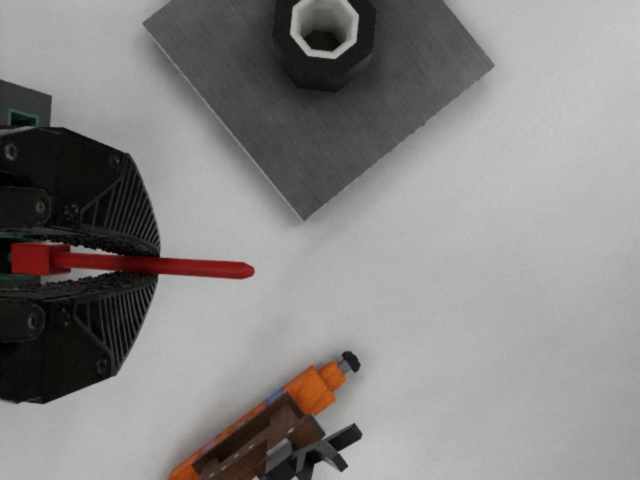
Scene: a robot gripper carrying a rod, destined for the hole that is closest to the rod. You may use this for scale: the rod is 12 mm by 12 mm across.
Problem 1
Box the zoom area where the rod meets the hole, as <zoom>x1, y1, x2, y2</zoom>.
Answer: <zoom>0, 180, 110, 290</zoom>
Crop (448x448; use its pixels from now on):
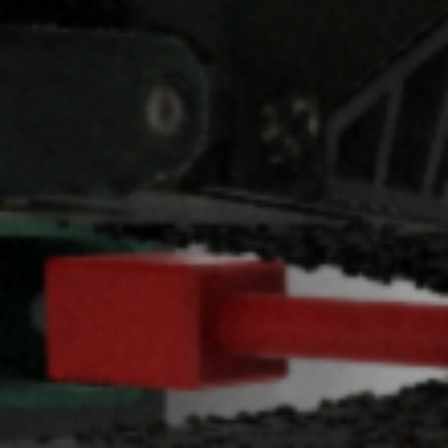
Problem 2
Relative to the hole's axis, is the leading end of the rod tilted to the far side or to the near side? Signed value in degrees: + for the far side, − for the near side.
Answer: -5.5
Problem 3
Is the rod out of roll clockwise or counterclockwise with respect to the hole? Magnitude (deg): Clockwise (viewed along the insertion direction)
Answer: Counterclockwise, 5.0 deg
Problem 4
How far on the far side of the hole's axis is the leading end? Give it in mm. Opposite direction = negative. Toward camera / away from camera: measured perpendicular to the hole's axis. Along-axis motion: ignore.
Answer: -4.7
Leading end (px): (45, 311)
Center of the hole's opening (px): (61, 313)
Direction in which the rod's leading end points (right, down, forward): [-0.93, -0.03, 0.38]
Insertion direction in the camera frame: [-0.89, -0.03, 0.46]
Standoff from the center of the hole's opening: 4.6 mm
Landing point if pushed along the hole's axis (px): (17, 309)
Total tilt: 5.5 deg
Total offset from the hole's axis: 4.7 mm
